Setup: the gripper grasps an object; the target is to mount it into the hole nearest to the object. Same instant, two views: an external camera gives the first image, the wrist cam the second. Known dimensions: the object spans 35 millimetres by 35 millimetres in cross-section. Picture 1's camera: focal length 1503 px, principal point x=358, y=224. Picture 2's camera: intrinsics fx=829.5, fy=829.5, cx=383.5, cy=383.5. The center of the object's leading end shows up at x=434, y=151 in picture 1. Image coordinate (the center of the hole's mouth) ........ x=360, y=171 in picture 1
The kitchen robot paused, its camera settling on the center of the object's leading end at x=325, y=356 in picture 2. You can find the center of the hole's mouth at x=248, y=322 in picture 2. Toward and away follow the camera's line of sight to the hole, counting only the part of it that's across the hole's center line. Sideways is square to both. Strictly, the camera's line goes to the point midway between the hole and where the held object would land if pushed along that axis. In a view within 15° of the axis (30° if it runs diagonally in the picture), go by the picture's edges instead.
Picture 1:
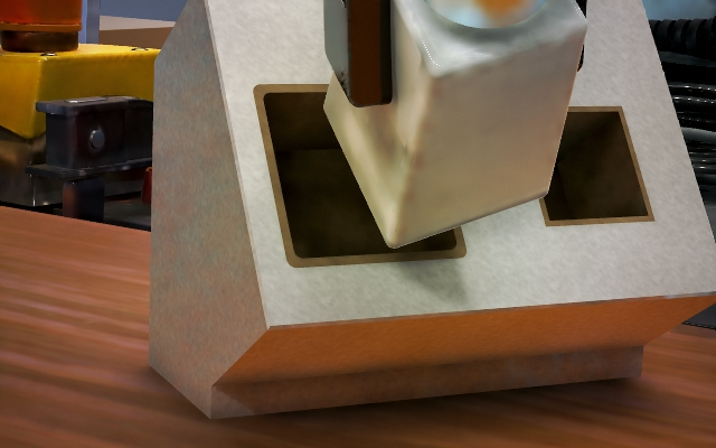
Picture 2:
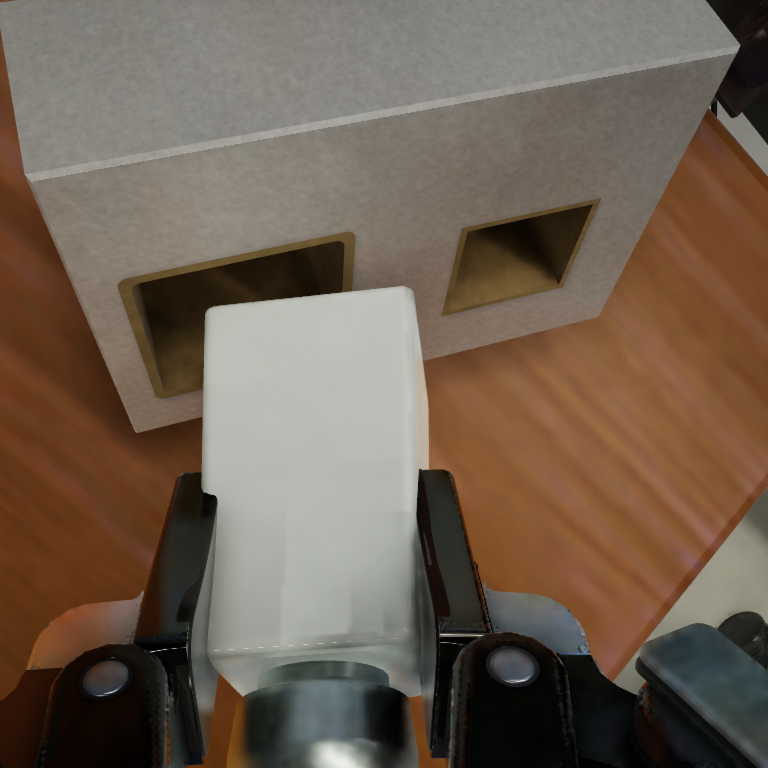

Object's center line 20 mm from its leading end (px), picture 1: x=447, y=98
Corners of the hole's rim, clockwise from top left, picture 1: x=261, y=92, x=420, y=91, x=458, y=249, x=295, y=258
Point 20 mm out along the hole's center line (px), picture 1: x=400, y=127
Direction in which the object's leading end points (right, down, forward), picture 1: [-0.08, 0.45, 0.89]
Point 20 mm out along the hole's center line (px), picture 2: x=275, y=415
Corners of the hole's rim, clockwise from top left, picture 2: x=129, y=285, x=344, y=239, x=339, y=351, x=165, y=393
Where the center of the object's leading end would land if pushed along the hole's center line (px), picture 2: x=309, y=310
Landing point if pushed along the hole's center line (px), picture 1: x=412, y=173
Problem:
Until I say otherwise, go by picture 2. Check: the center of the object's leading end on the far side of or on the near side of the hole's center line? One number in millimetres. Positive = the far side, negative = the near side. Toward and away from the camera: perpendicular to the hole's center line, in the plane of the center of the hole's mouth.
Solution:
2.3
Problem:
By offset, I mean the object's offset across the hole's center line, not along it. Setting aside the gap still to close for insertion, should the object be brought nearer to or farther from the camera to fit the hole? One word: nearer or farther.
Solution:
nearer
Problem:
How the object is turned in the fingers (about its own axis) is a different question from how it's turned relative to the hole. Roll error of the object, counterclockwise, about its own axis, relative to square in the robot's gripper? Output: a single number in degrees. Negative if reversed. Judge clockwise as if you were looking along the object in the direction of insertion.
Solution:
9
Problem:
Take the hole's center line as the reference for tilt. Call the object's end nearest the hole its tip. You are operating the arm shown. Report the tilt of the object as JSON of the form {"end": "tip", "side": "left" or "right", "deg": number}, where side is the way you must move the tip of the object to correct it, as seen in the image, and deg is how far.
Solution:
{"end": "tip", "side": "left", "deg": 16}
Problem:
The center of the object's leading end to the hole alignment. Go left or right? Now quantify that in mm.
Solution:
Left, 11.5 mm
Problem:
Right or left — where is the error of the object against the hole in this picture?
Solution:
Right
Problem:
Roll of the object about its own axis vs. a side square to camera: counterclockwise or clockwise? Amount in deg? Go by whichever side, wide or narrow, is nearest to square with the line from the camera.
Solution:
Counterclockwise, 10°
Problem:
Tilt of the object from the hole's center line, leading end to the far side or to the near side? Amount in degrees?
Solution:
Far side, 8°
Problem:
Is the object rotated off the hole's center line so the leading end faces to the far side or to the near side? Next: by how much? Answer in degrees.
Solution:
Far side, 8°
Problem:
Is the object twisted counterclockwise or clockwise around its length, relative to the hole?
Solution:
Counterclockwise
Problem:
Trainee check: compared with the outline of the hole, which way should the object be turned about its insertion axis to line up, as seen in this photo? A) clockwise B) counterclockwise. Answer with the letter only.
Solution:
A
